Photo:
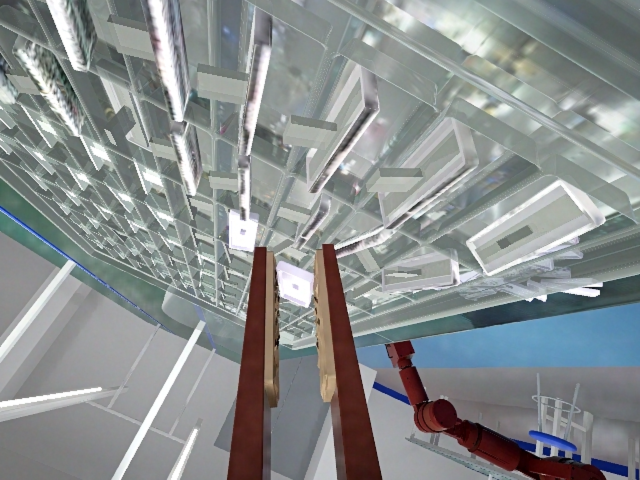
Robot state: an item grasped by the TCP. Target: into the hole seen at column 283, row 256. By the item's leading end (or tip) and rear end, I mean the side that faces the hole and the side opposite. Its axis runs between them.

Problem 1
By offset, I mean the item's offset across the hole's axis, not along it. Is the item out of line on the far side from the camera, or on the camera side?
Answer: On the camera side, 31.3 mm.

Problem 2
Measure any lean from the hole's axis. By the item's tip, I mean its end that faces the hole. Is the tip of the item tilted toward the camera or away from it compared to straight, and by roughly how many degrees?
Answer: Toward the camera, 2°

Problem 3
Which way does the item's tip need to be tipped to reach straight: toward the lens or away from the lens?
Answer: Away from the lens, by 2°.

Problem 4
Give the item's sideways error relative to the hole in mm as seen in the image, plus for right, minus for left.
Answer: +9.5 mm

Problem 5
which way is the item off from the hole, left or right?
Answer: right
